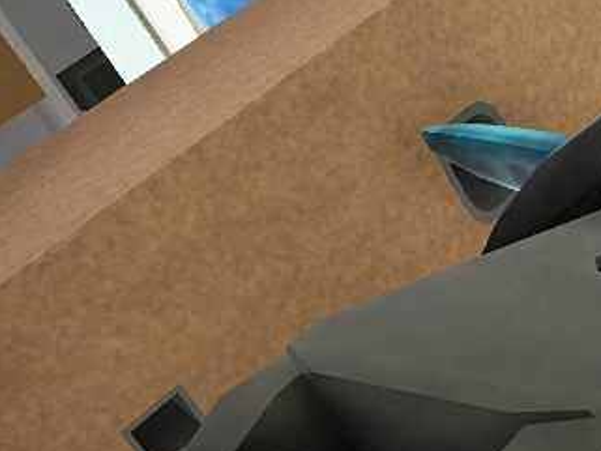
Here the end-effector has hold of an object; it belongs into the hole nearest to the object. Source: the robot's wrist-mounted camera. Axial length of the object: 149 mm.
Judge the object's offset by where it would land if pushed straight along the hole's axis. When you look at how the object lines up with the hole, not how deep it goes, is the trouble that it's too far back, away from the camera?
No
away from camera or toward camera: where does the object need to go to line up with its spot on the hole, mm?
away from camera, 11.7 mm
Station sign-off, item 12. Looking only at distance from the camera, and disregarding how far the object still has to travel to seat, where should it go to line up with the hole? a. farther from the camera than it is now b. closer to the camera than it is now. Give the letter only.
a
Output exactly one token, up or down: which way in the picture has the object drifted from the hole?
up
